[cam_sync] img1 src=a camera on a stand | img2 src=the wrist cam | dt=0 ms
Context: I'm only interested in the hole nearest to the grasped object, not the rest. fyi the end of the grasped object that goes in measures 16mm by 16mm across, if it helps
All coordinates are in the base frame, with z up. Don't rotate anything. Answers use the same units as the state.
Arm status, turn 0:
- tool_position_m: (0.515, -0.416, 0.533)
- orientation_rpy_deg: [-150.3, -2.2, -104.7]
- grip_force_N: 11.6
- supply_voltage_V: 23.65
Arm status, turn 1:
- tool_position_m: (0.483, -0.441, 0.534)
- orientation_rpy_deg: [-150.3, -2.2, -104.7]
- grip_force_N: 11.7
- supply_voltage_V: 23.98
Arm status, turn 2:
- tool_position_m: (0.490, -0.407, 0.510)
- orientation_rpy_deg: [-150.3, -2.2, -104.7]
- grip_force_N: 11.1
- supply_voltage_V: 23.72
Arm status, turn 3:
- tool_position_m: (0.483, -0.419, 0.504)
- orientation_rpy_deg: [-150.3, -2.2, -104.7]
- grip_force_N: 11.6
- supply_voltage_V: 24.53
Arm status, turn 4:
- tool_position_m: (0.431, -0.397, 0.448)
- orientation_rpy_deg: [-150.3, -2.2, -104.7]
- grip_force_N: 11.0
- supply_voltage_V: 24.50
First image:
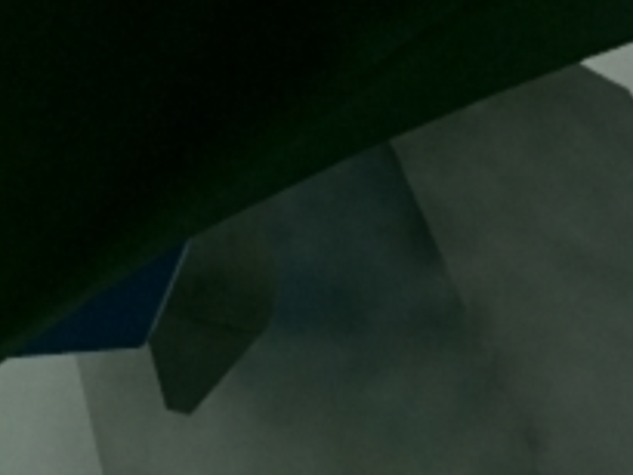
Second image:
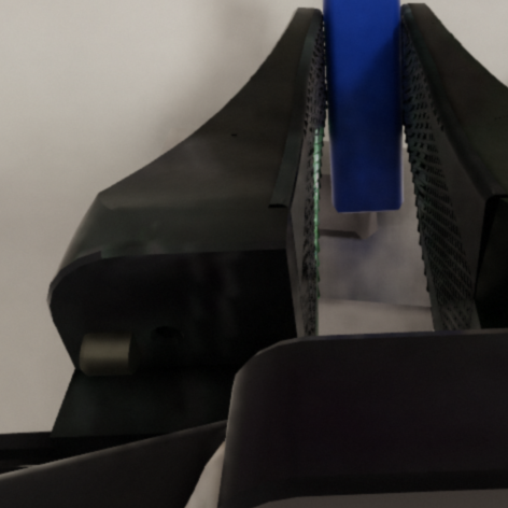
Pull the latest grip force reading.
11.0 N
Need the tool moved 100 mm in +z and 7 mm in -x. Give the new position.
(0.424, -0.397, 0.548)
